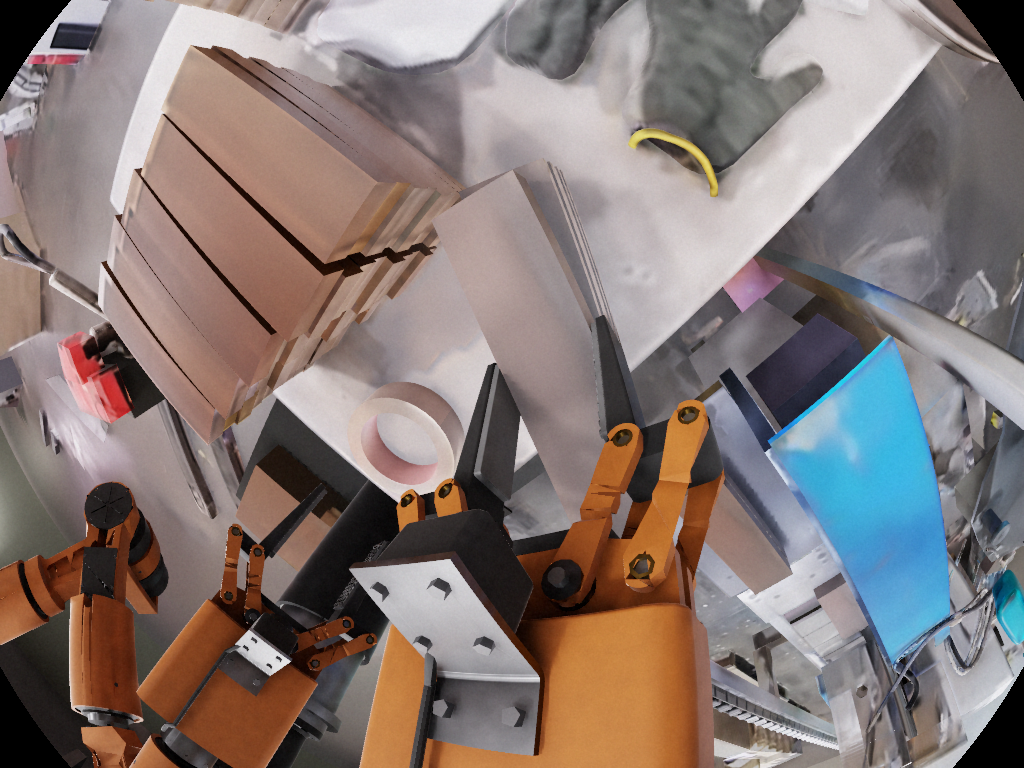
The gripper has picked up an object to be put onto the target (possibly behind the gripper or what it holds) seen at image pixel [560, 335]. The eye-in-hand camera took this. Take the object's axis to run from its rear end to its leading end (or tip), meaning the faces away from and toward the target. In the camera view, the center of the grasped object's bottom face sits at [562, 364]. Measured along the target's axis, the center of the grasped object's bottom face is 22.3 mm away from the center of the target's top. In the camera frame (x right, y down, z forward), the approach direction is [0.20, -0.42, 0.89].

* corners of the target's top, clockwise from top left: [457, 191], [543, 157], [641, 462], [568, 477]
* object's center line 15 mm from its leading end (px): [554, 371]
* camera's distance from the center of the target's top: 20.9 cm
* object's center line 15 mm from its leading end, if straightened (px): [559, 377]
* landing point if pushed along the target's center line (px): [565, 348]
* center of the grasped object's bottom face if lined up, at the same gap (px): [556, 350]
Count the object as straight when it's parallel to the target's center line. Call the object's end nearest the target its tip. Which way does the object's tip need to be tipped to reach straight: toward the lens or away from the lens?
Toward the lens, by 7.6°.
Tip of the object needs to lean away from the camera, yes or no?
No
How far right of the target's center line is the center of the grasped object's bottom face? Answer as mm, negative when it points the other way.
+4
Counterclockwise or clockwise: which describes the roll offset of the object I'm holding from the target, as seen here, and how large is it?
Counterclockwise, 7.9°.
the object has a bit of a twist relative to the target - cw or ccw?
ccw
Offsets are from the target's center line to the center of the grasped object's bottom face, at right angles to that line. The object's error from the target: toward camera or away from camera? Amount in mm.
Away from camera, 6 mm.
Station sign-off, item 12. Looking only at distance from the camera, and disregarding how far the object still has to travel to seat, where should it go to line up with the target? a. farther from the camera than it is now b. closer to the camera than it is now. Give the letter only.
b
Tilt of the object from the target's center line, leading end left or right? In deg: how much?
right, 10.7°
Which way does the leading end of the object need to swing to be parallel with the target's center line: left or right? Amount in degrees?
left, 10.7°
